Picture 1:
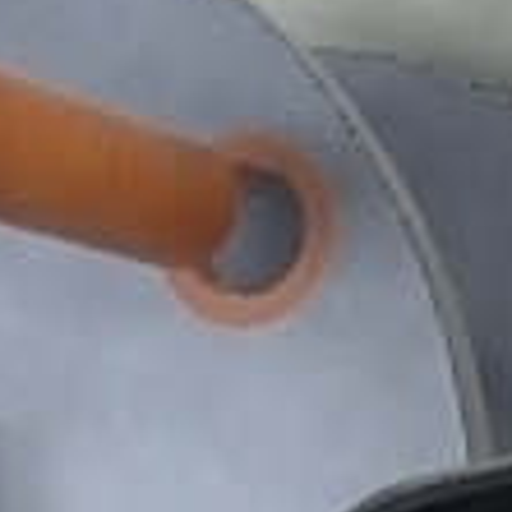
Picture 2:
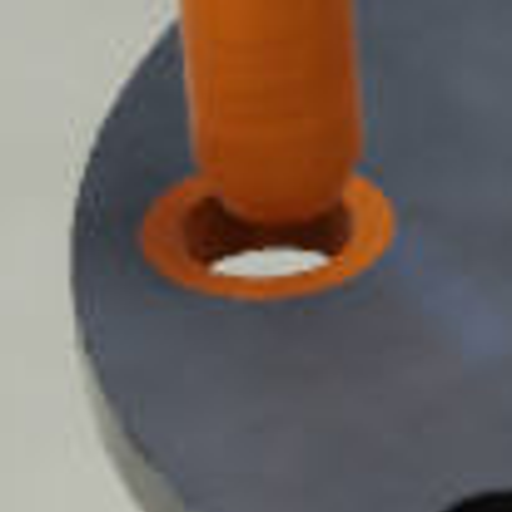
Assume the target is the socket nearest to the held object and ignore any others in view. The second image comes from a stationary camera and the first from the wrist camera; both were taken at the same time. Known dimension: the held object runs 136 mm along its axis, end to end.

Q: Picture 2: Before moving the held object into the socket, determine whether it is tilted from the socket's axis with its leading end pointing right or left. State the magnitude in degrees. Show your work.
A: Leading end at (282, 191)
10 mm back along its center line: (271, 71)
If it were straight, that would be at (273, 71)
The difference has a component of 1.6 px left
At about 14.44 px/mm, that's 1.6 / 14.44 = 0.1 mm
Its tail end leans asin(0.1 / 10) = 1° that way, so its leading end points right
Answer: Right, 1°
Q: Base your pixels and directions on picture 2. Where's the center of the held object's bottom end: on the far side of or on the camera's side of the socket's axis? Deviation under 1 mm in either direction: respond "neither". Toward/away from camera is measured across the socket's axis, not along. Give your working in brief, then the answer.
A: Picture 2: leading end at (282, 191), socket at (267, 228)
Picture 1: leading end at (196, 209), socket at (243, 229)
Let g be the gap along the axis, d the offset away from picture 2's camera, and s the offset to the right in picture 2
s ≈ 1.2 mm
In picture 2 it looks 2.6 mm out along the axis: 0.84 g + 0.55 d = 2.6
In picture 1 it looks 4.6 mm out along the axis: 0.43 g - 0.71 d + 0.55 s = 4.6
Solving: g = 4.8 mm, d = -2.6 mm
Answer: Camera's side
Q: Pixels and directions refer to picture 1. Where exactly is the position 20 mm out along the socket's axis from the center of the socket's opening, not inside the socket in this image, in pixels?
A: (146, 201)
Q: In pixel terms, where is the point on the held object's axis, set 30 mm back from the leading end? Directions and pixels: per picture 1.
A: (40, 159)
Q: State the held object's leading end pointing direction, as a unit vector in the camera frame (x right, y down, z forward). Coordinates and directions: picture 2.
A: [0.05, 0.78, 0.63]
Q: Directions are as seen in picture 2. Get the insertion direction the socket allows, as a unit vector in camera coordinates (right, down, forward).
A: [0.04, 0.78, 0.62]
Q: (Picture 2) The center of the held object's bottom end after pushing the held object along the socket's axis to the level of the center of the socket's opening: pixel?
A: (286, 247)
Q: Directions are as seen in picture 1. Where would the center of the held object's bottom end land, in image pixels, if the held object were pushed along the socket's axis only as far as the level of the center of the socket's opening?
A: (218, 216)
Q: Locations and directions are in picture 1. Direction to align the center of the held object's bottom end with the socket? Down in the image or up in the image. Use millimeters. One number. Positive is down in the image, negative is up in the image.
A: 0.6
